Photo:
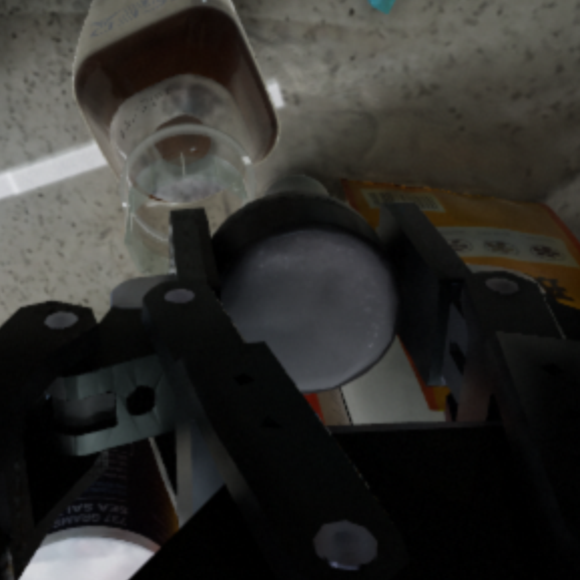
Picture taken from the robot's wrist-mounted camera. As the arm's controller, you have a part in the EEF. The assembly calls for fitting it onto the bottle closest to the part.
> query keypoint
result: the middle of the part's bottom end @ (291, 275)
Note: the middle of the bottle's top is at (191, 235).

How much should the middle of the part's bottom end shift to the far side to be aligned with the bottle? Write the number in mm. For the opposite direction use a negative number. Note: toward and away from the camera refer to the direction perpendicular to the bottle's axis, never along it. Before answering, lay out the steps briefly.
Leading end at (291, 275), bottle at (191, 235)
Gap along the axis ≈ 31.3 mm
Pushed straight on, it lands at (270, 209)
Its miss has a component of 8.7 px to the near side
Scale that way ≈ 3.47 px/mm
Offset = 8.7 / 3.47 = 2.5 mm
=> 2.5
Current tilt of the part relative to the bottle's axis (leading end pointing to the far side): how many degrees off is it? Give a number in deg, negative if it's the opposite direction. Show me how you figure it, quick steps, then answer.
If it were straight, the part would be seen about 33° from end-on
It's seen about 28° from end-on
Its back end leans 33 - 28 = 5° to the near side, so its leading end points to the far side
=> 5
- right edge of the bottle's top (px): (258, 221)
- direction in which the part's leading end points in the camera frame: [-0.03, -0.35, 0.94]
